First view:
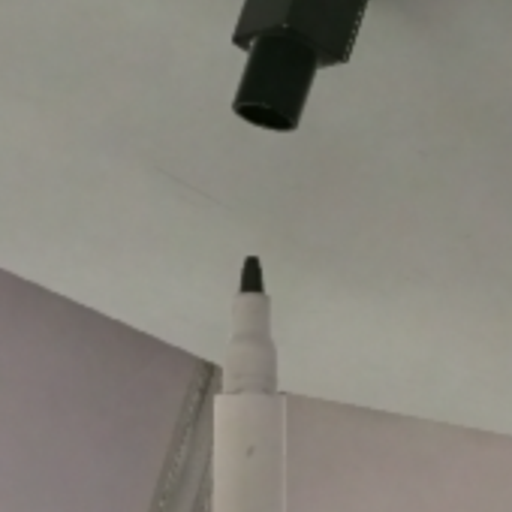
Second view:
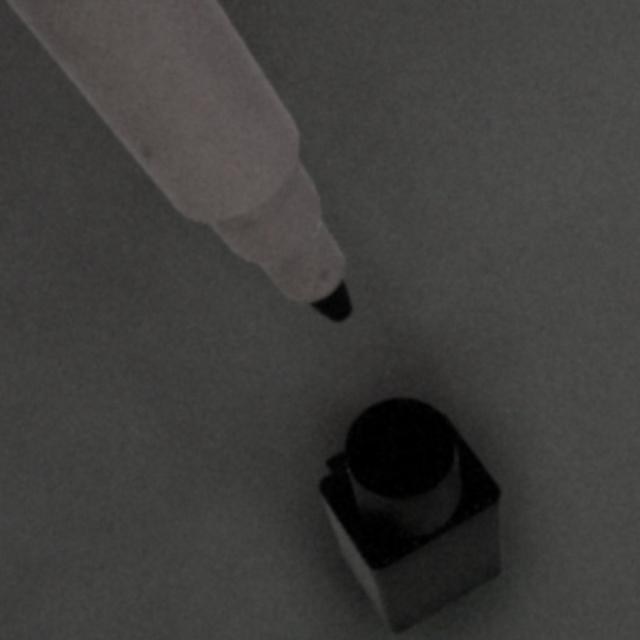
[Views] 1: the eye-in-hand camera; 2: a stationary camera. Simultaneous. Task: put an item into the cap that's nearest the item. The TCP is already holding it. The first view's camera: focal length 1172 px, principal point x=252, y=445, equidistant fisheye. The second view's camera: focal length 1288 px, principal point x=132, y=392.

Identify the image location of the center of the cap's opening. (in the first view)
x=264, y=117
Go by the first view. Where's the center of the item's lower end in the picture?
x=252, y=256
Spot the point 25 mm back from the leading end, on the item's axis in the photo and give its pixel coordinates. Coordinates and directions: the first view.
x=249, y=450
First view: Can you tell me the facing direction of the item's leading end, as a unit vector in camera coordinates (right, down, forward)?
[0.01, -1.00, 0.08]
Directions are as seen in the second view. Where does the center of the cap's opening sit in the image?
x=399, y=446
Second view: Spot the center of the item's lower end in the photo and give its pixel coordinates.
x=341, y=313
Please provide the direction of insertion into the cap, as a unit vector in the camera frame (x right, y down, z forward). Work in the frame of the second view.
[0.26, 0.41, 0.87]
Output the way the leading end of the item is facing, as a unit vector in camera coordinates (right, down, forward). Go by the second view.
[0.49, 0.47, 0.73]
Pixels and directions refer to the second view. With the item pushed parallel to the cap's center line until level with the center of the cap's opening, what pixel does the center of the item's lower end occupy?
x=366, y=411
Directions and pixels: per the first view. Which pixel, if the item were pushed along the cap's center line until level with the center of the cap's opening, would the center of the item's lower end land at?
x=292, y=130
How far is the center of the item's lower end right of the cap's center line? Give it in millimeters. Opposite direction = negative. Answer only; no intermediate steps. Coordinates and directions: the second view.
-2.1
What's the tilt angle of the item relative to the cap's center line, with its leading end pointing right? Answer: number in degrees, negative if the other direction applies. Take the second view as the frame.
14
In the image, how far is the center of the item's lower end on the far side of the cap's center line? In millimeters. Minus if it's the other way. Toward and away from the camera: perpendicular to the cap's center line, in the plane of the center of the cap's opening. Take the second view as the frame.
3.9
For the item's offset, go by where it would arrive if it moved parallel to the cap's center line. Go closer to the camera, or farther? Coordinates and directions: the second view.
Closer.
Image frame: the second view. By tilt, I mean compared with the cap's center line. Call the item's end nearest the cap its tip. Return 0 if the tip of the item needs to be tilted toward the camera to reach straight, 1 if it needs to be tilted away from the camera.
1
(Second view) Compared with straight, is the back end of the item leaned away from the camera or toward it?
Away from the camera
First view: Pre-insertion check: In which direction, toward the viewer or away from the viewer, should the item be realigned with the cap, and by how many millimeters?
Toward the viewer, 1.8 mm
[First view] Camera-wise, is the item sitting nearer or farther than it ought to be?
farther
